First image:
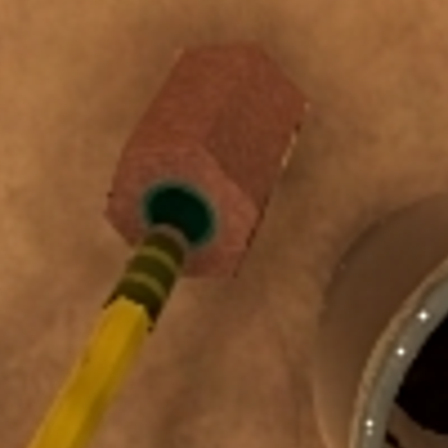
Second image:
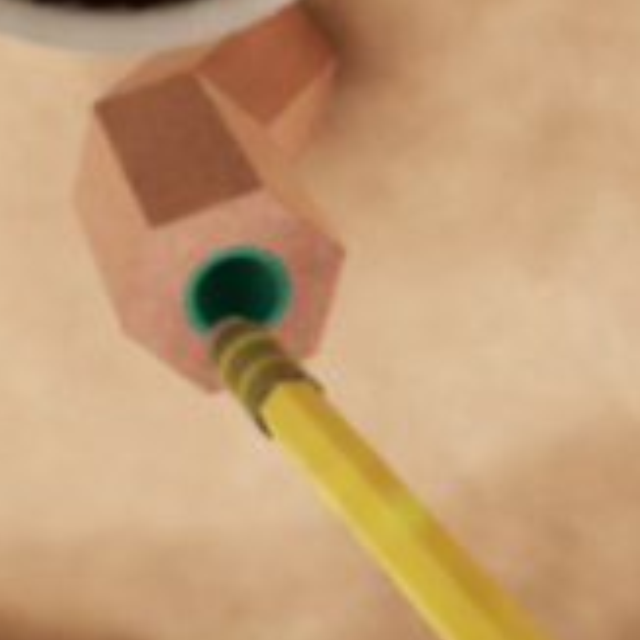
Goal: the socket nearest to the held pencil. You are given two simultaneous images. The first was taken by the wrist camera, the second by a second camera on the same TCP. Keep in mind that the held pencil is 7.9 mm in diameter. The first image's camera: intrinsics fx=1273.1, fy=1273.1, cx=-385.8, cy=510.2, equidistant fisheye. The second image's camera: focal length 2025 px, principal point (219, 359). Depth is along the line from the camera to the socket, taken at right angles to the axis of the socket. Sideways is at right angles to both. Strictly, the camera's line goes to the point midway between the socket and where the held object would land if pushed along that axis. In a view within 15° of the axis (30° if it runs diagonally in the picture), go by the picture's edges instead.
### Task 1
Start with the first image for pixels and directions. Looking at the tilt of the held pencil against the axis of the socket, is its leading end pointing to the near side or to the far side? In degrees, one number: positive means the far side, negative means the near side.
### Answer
-8

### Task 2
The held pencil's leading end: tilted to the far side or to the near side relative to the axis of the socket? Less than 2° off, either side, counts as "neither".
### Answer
near side

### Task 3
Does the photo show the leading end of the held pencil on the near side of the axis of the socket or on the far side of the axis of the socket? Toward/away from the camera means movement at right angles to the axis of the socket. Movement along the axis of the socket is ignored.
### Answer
near side
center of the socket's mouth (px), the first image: (178, 215)
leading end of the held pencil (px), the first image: (170, 236)
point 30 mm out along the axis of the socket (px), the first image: (117, 327)
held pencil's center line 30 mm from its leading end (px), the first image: (97, 376)
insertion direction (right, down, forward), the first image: [0.58, -0.68, 0.44]
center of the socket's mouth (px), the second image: (236, 294)
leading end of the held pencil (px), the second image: (229, 338)
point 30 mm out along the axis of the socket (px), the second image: (305, 425)
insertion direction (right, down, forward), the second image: [-0.23, -0.48, 0.85]
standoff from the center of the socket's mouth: 0.0098 m
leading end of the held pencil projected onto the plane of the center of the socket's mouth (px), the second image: (209, 298)
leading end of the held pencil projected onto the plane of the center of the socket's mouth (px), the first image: (188, 203)

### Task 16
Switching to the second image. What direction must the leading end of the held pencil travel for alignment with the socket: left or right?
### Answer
right

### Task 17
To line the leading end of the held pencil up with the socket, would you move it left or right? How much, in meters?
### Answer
right, 0.0030 m
